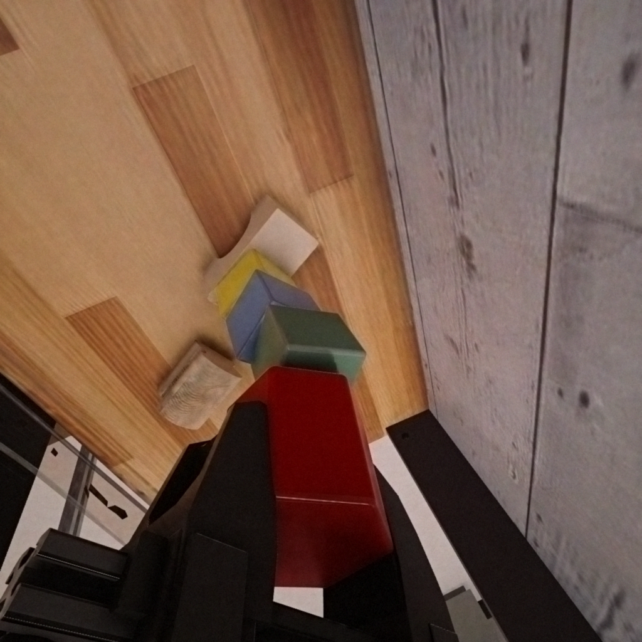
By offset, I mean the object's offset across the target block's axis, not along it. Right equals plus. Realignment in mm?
9.1 mm
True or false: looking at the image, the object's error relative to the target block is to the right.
False
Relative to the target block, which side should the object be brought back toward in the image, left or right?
Right
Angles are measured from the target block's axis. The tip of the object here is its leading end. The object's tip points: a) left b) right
b
